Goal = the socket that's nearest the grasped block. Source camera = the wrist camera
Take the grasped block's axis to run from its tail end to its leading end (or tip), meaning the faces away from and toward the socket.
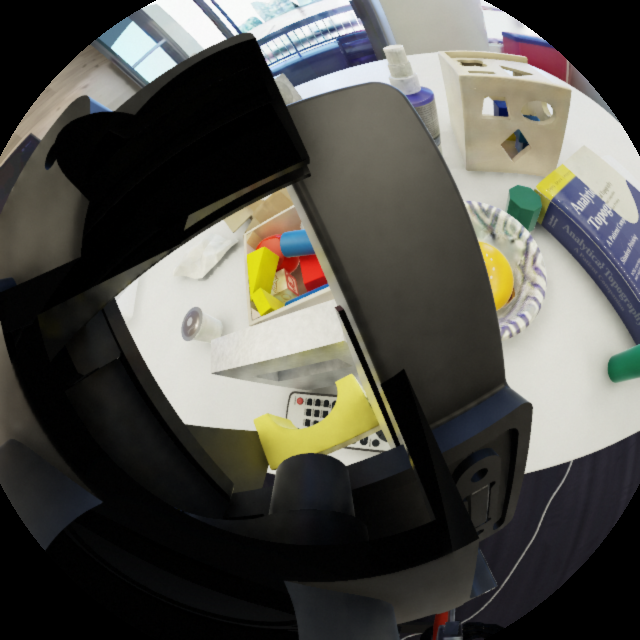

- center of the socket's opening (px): [302, 371]
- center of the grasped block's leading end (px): [309, 402]
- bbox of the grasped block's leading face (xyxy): [252, 371, 361, 424]
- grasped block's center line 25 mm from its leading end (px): [326, 443]
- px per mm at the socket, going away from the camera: 0.3
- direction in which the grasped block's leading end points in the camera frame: [-0.36, -0.75, 0.56]
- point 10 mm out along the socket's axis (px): [304, 386]
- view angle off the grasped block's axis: 72.7 degrees
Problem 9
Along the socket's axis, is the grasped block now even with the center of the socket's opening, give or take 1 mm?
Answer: no
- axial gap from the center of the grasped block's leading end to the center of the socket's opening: 23 mm
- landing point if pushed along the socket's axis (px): [304, 363]
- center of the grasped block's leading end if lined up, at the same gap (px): [306, 405]
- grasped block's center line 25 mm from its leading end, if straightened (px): [315, 446]
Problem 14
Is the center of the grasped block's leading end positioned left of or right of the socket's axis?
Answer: right
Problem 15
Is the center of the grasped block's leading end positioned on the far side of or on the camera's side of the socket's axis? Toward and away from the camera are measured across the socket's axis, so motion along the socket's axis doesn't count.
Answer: camera's side
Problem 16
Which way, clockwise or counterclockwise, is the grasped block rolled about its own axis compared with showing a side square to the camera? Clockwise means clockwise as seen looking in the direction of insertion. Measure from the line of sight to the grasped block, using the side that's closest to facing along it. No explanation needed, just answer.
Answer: counterclockwise
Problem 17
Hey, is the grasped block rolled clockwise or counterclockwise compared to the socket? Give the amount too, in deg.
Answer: clockwise, 8.4 degrees
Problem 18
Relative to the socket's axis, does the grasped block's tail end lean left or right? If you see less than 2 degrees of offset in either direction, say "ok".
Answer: right
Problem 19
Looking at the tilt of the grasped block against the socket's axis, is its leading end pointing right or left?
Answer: left
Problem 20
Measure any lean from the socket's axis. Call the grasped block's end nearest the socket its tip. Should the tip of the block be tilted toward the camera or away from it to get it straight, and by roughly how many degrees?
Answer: Toward the camera, 13.5°
